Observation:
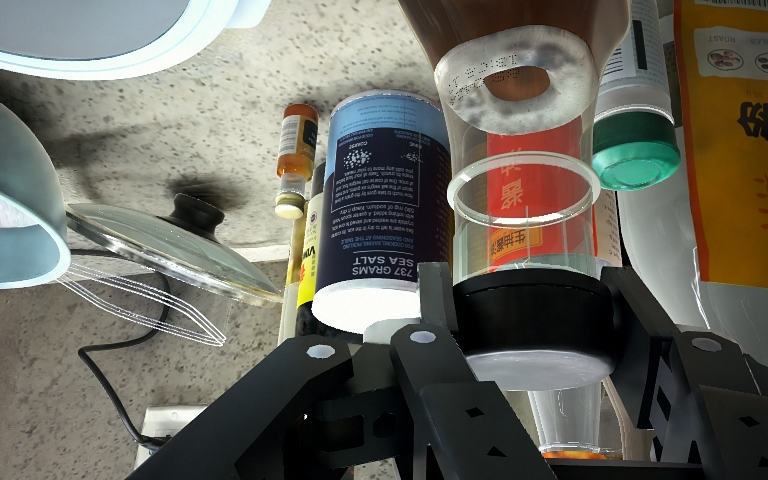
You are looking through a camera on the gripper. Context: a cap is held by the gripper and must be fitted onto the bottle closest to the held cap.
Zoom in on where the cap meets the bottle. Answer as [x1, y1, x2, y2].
[400, 200, 630, 430]
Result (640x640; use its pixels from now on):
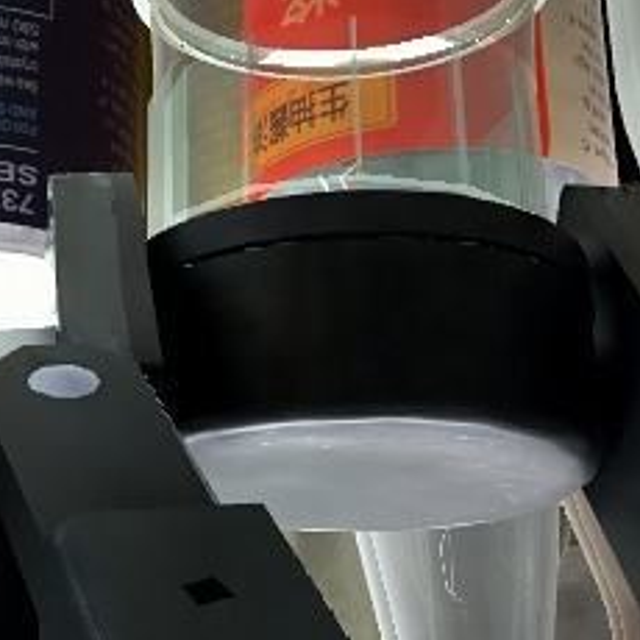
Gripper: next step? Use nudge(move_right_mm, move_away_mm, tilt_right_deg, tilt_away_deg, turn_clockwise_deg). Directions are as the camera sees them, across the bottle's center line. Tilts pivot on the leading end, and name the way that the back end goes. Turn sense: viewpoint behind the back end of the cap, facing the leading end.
nudge(-0.1, 0.1, -1, 0, 0)
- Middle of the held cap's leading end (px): (348, 275)
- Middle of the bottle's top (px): (346, 253)
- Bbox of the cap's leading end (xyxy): [118, 183, 586, 350]
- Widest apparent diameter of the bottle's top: 402 px
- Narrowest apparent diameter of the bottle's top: 144 px
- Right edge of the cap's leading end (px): (588, 267)
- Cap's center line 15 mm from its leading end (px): (358, 444)
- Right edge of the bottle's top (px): (553, 248)
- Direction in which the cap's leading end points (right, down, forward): [0.04, -0.90, 0.44]
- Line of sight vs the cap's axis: 69 degrees
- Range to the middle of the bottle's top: 16.8 cm
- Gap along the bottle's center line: 2.1 mm
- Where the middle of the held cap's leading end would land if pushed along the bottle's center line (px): (347, 252)
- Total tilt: 1 degree
